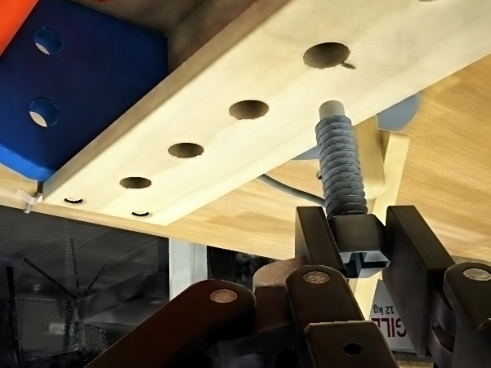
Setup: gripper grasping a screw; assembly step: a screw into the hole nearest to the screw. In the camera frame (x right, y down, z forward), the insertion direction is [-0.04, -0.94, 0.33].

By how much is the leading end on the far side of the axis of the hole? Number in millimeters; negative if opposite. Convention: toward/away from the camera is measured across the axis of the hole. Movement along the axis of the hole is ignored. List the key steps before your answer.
Leading end at x=330, y=107, hole at x=326, y=56
Gap along the axis ≈ 21.0 mm
Pushed straight in, it lands at x=324, y=46
Its miss has a component of 10.4 px closer to the camera
Scale that way ≈ 1.82 px/mm
Offset = 10.4 / 1.82 = 5.7 mm
Answer: -5.7
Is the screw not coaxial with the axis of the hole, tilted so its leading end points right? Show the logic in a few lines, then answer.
Leading end at x=330, y=107
50 mm back along its center line: x=354, y=261
If it were straight, that would be at x=348, y=272
The difference has a component of 6.8 px right
At about 3.9 px/mm, that's 6.8 / 3.9 = 1.7 mm
Its tail end leans asin(1.7 / 50) = 2° that way, so its leading end points left
Answer: No
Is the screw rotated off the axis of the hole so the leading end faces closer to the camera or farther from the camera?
Farther
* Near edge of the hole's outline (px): x=324, y=43
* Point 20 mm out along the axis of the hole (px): x=332, y=113
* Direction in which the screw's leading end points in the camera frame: [-0.03, -0.87, 0.49]
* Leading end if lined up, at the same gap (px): x=332, y=116
